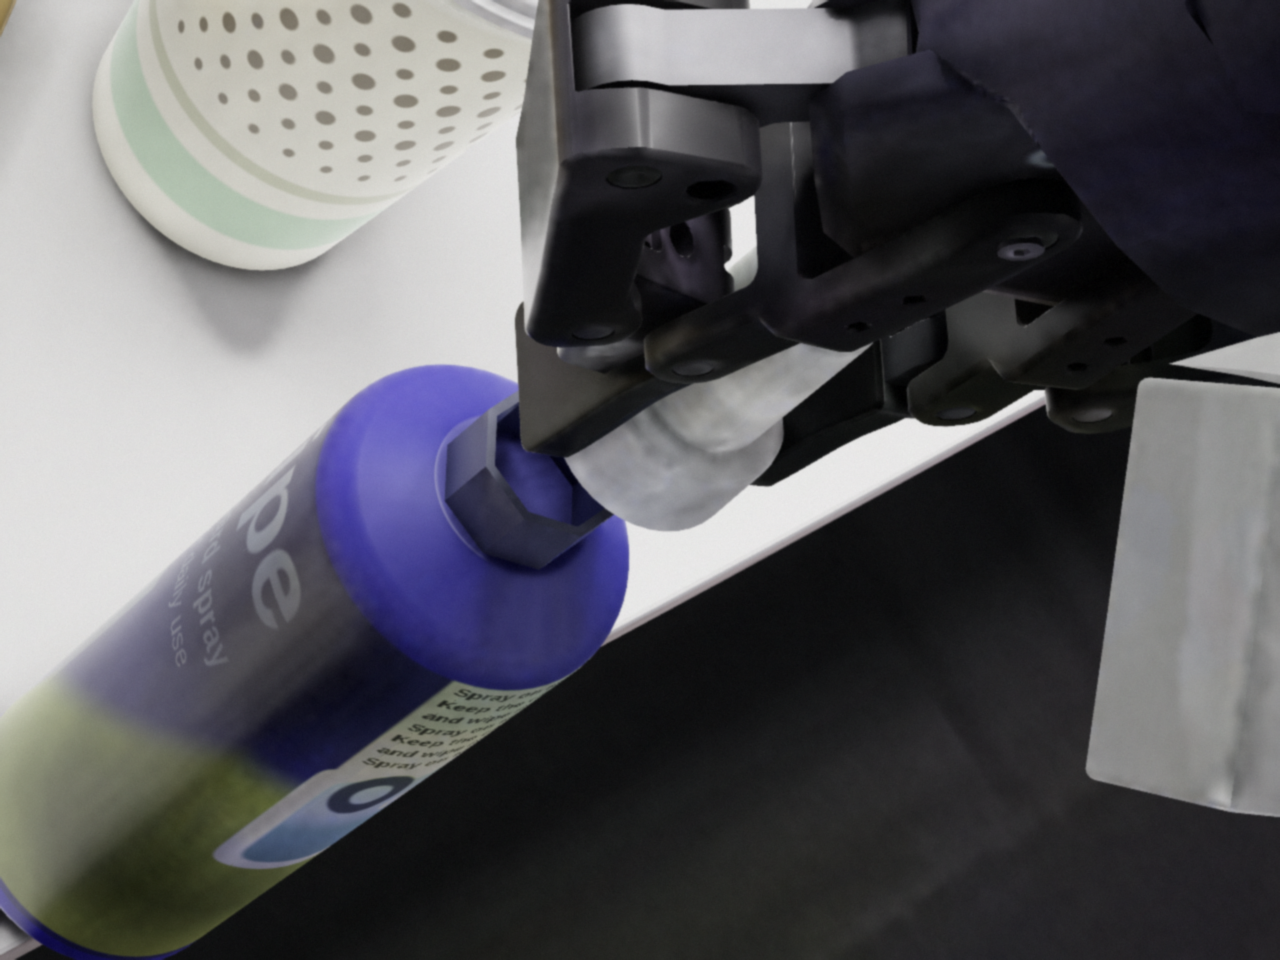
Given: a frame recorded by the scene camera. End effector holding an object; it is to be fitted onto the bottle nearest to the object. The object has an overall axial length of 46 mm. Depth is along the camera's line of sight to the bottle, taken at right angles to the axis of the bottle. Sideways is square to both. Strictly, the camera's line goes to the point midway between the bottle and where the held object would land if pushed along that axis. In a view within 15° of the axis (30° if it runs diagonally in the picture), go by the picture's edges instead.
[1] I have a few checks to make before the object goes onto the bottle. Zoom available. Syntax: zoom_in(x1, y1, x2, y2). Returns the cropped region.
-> zoom_in(360, 320, 790, 750)
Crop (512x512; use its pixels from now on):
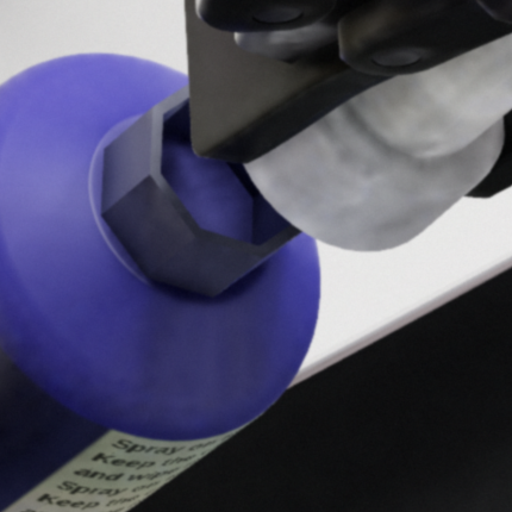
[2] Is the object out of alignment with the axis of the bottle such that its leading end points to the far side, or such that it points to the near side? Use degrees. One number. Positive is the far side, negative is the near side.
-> 1
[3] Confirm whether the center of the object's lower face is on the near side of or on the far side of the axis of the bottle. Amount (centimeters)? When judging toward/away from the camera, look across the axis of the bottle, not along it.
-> 0.23 cm to the far side
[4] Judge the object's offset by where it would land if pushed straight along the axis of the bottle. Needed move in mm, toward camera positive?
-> 2.3 mm
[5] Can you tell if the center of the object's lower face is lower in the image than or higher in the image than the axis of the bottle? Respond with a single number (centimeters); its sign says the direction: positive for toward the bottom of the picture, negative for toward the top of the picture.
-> 0.52
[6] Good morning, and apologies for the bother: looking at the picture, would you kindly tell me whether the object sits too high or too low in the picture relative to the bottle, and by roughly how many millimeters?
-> Too low, by 5.2 mm
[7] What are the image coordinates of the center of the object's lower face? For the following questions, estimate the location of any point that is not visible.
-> (337, 138)
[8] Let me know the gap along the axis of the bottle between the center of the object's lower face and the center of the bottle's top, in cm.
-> 1.47
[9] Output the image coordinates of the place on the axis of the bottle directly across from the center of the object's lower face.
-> (296, 112)
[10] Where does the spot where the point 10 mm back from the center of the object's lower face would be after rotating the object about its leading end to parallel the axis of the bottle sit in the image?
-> (383, 101)
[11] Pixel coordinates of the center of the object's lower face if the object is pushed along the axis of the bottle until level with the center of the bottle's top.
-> (272, 190)
